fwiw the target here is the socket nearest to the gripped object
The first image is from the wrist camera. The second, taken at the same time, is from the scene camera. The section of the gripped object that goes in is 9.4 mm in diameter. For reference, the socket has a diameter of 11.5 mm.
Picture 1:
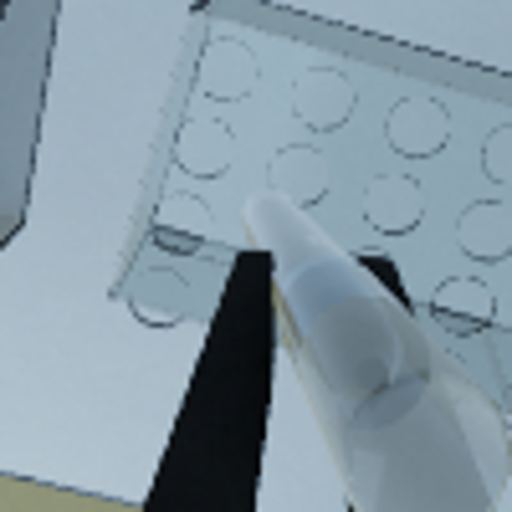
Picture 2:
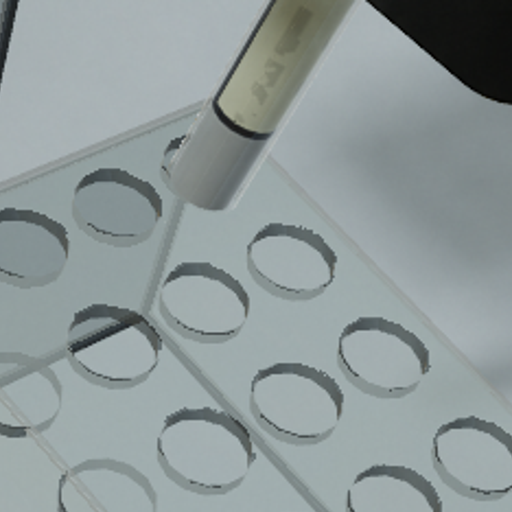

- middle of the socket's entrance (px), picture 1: [298, 176]
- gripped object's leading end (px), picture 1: [269, 216]
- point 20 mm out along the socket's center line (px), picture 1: [293, 205]
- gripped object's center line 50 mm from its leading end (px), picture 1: [295, 256]
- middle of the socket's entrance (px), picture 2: [205, 298]
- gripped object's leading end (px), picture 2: [201, 186]
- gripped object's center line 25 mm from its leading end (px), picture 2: [294, 31]
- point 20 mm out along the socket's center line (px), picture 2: [242, 189]
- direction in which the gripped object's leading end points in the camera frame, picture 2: [-0.43, 0.60, 0.67]
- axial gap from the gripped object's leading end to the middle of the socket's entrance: 18.9 mm
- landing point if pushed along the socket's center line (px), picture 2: [169, 290]
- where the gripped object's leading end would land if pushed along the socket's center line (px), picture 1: [276, 187]
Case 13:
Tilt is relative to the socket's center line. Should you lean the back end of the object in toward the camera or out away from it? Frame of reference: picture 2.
toward
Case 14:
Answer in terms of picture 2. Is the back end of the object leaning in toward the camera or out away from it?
away
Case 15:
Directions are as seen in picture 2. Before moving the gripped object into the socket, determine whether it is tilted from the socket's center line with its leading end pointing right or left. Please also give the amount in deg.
left, 11 degrees
